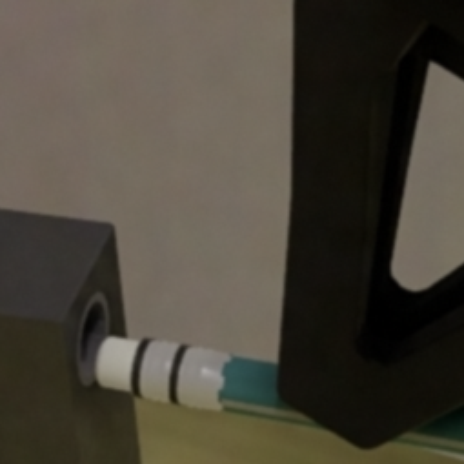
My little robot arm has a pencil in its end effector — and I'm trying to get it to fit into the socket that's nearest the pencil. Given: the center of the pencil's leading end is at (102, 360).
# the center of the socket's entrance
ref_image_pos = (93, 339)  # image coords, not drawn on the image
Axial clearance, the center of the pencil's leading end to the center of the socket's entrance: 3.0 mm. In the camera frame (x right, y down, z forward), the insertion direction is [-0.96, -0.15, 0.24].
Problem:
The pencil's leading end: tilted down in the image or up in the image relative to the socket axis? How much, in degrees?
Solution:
Up, 2°
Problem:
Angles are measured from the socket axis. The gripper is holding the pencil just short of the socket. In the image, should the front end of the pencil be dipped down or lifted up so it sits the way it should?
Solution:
down
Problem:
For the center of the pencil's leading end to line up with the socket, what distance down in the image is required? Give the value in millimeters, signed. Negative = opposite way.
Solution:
-2.6
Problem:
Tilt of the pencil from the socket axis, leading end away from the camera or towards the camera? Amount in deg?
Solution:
Towards, 2°
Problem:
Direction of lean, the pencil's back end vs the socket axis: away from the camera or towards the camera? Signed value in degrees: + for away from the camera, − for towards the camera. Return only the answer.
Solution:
2
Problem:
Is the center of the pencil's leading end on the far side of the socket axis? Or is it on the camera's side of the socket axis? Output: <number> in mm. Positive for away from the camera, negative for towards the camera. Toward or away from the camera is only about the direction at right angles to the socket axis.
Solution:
-4.3
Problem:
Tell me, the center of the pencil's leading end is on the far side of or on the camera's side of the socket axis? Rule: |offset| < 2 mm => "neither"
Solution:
Camera's side
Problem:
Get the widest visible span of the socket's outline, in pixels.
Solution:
77 px
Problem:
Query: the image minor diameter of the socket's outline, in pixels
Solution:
24 px
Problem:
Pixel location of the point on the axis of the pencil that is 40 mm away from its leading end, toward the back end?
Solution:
(397, 413)
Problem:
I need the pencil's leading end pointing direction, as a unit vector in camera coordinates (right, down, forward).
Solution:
[-0.96, -0.18, 0.21]
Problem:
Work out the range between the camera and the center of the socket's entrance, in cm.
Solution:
43.5 cm
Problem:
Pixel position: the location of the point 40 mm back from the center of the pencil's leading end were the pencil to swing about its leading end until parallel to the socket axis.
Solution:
(397, 402)
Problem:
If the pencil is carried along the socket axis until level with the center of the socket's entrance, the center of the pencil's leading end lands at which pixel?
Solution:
(80, 357)
